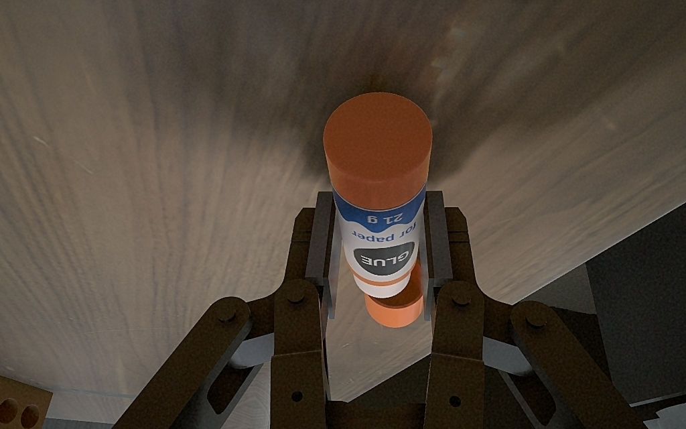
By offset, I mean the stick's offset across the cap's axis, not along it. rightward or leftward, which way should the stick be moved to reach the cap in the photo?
rightward

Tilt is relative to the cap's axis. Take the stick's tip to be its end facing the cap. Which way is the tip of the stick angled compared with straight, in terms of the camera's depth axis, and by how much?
Away from the camera, 5°

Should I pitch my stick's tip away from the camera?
No.

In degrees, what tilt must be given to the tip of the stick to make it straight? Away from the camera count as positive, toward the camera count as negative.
-5°

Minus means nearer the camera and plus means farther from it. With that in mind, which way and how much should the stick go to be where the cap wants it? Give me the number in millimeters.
-1.9 mm

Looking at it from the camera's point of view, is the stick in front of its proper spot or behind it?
behind
